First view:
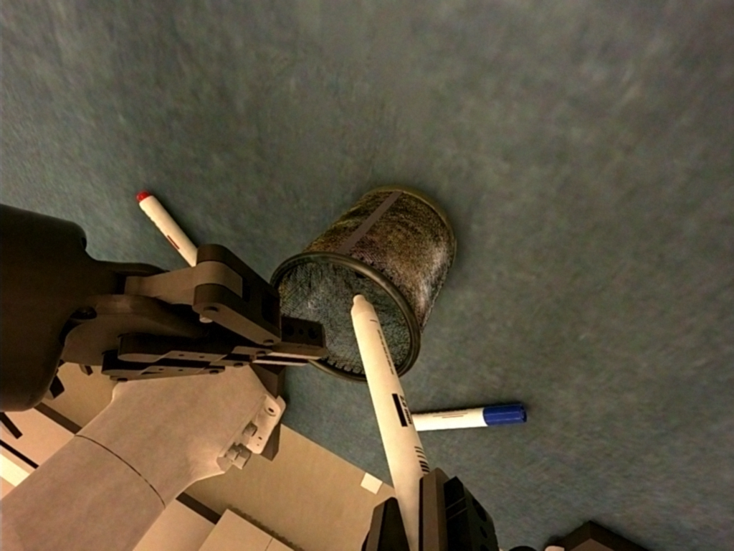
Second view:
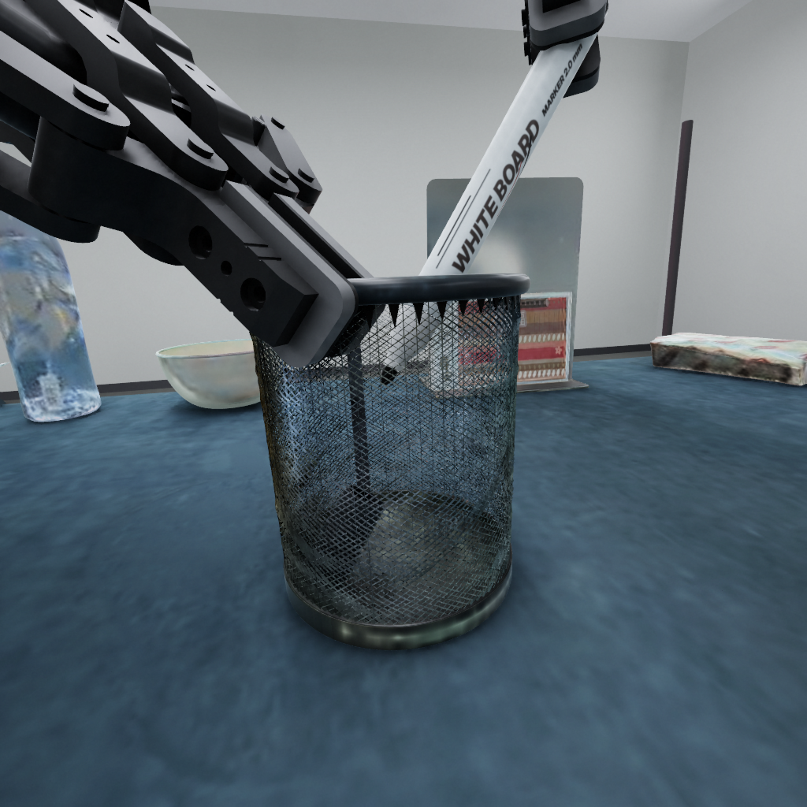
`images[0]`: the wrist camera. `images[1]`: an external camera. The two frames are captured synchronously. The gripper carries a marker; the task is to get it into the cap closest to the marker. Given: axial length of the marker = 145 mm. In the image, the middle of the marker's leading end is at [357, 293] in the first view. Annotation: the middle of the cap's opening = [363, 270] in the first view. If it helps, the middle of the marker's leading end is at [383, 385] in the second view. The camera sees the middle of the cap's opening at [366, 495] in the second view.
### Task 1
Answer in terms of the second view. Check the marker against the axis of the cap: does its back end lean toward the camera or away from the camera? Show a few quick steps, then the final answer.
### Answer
If it were straight, the marker would be seen about 90° from end-on
It's seen about 92° from end-on
Its back end leans 92 - 90 = 2° away from the camera, so its leading end points toward the camera
So: Away

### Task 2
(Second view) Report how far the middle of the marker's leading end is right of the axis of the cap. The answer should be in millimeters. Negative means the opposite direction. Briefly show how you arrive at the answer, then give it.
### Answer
Leading end at [383, 385], cap at [366, 495]
Gap along the axis ≈ 34.2 mm
Pushed straight in, it lands at [333, 476]
Its miss has a component of 37.8 px left
Scale that way ≈ 3.06 px/mm
Offset = 37.8 / 3.06 = 12.4 mm
So: -12.4

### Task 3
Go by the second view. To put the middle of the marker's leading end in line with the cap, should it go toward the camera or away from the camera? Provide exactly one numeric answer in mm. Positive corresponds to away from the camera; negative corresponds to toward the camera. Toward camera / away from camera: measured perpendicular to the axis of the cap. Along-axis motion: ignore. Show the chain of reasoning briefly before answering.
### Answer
The second view: leading end at [383, 385], cap at [366, 495]
The first view: leading end at [357, 293], cap at [363, 270]
Let g be the gap along the axis, d the offset away from the second view's camera, and s the offset to the right in the second view
s ≈ -12.3 mm
In the second view it looks 33.6 mm out along the axis: 0.97 g + 0.24 d + 0.01 s = 33.6
In the first view it looks 11.6 mm out along the axis: 0.57 g - 0.63 d + 0.53 s = 11.6
Solving: g = 34.2 mm, d = 2.2 mm
So: -2.2
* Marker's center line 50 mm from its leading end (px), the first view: [374, 351]
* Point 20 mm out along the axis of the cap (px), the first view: [369, 287]
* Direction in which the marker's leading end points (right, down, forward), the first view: [-0.19, -0.54, 0.82]
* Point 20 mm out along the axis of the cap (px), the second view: [395, 441]
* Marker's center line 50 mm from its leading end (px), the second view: [455, 252]
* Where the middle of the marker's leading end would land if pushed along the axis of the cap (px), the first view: [349, 262]

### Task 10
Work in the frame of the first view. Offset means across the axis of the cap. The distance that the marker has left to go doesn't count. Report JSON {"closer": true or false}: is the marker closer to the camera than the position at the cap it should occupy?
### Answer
{"closer": true}

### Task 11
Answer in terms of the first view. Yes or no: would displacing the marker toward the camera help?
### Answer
No
